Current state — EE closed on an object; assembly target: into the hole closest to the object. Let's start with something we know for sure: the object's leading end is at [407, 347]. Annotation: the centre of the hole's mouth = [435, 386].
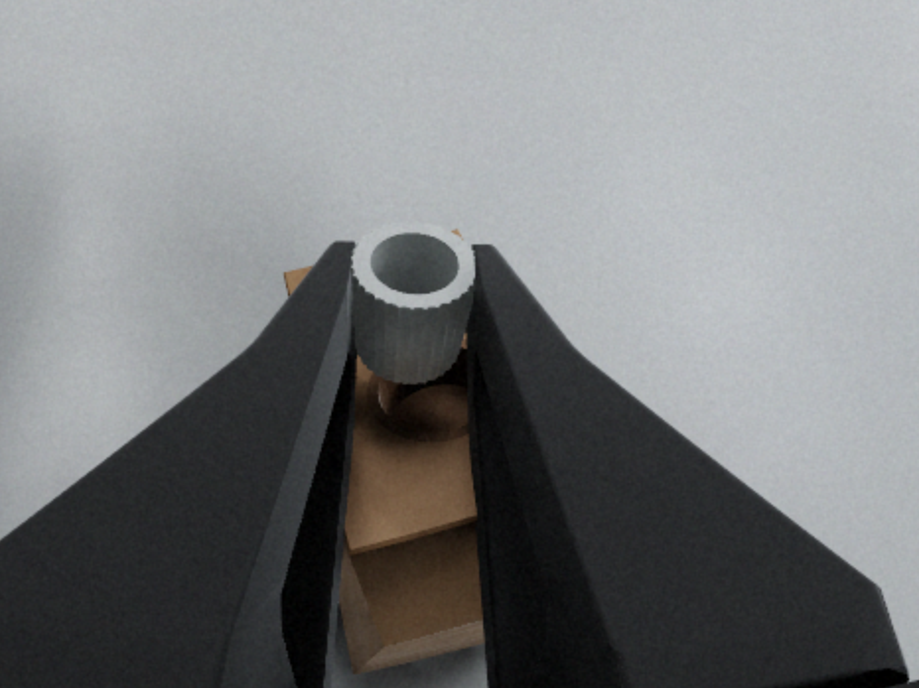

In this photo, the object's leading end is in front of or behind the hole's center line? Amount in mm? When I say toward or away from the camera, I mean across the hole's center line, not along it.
Behind, 0.8 mm
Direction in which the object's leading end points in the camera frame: [-0.07, 0.82, 0.57]
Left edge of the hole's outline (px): [378, 395]
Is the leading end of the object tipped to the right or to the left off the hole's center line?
Left
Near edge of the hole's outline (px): [443, 432]
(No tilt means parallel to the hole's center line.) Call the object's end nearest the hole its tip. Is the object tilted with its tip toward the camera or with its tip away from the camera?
It's tilted 2.5° with its tip away from the camera.
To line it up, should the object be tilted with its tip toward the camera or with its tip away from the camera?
Tilt it 2.5° with its tip toward the camera.
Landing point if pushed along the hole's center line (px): [414, 386]
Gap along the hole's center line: 8.5 mm
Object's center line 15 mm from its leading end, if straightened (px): [392, 267]
